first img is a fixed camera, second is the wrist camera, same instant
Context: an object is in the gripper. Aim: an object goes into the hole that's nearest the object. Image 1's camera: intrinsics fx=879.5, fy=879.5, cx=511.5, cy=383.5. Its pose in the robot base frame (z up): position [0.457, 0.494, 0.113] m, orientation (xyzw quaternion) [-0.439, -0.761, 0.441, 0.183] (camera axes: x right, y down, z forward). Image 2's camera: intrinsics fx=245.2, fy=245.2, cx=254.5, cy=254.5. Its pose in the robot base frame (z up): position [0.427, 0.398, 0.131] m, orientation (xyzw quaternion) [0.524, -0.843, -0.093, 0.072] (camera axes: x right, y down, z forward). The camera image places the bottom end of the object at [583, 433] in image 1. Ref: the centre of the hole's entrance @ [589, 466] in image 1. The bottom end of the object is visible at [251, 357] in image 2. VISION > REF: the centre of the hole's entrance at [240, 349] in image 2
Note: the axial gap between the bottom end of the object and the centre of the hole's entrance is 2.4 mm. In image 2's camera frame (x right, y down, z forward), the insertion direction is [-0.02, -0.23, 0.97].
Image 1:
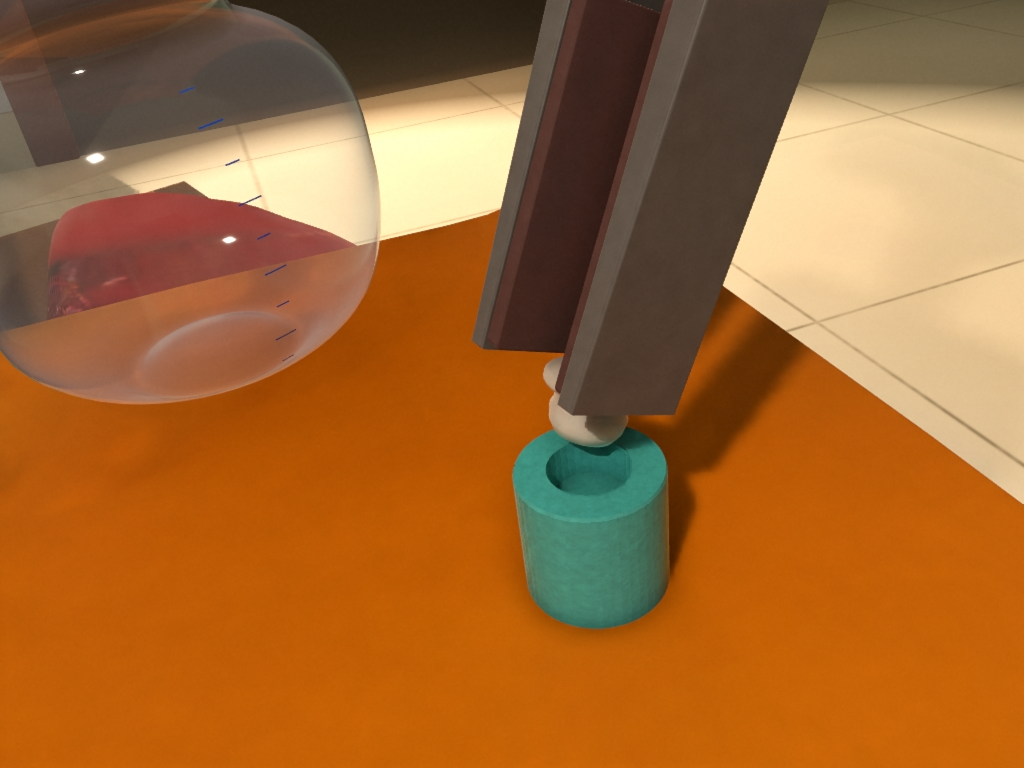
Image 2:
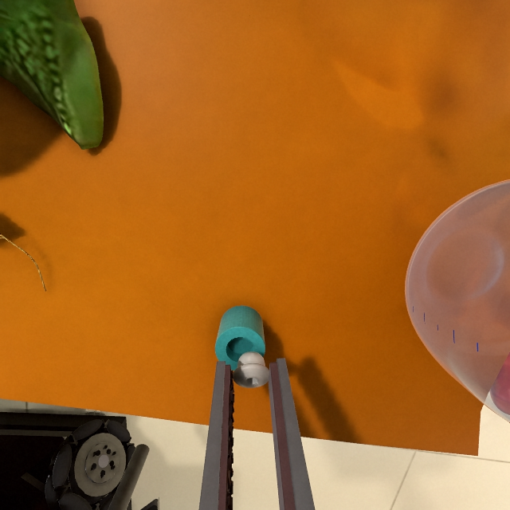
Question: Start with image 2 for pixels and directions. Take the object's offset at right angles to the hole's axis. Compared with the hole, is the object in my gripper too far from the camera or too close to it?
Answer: It's too far from the camera.
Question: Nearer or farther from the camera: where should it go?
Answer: nearer
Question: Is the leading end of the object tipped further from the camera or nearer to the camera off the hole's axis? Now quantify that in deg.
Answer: 21° nearer
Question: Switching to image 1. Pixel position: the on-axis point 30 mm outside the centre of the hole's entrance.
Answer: [576, 302]
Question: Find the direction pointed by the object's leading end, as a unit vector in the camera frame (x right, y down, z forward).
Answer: [-0.19, 0.91, 0.36]
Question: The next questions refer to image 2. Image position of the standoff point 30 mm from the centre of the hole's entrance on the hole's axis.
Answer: [237, 398]
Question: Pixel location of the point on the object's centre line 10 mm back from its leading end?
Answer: [251, 377]
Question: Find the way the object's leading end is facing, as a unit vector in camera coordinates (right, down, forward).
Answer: [-0.04, -0.57, 0.82]
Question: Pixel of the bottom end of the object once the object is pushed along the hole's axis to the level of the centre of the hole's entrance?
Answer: [250, 354]
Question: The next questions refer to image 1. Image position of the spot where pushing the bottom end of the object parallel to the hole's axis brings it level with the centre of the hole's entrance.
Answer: [584, 444]
